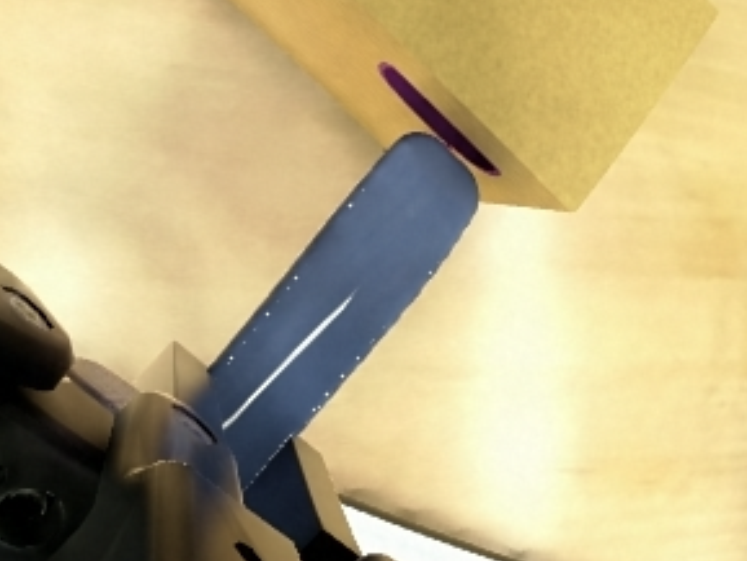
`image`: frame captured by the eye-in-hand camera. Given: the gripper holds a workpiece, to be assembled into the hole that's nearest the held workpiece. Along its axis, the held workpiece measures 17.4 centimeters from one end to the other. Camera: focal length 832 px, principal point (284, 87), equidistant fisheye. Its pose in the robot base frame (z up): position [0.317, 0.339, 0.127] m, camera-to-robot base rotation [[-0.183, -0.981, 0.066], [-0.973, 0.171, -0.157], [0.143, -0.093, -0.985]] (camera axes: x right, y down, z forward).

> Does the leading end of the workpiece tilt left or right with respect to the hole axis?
Left
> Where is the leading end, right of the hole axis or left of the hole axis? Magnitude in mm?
5 mm right
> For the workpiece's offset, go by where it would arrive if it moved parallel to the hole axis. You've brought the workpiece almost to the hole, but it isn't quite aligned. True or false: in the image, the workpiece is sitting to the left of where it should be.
False
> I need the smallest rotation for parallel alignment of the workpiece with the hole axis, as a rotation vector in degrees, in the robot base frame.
[-8, -6, 0]
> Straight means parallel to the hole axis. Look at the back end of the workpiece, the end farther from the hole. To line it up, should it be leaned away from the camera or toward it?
Away
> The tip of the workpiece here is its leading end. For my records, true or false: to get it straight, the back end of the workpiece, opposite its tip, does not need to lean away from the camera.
False
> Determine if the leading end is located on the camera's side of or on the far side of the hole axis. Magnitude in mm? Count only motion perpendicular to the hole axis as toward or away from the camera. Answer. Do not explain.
0 mm
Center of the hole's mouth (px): (435, 121)
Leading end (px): (452, 153)
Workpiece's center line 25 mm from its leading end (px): (357, 274)
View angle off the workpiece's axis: 67°
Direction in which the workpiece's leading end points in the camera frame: [0.63, -0.70, 0.33]
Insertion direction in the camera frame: [0.67, -0.72, 0.17]
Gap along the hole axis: 2 mm
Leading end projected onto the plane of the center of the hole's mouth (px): (461, 142)
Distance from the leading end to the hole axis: 5 mm
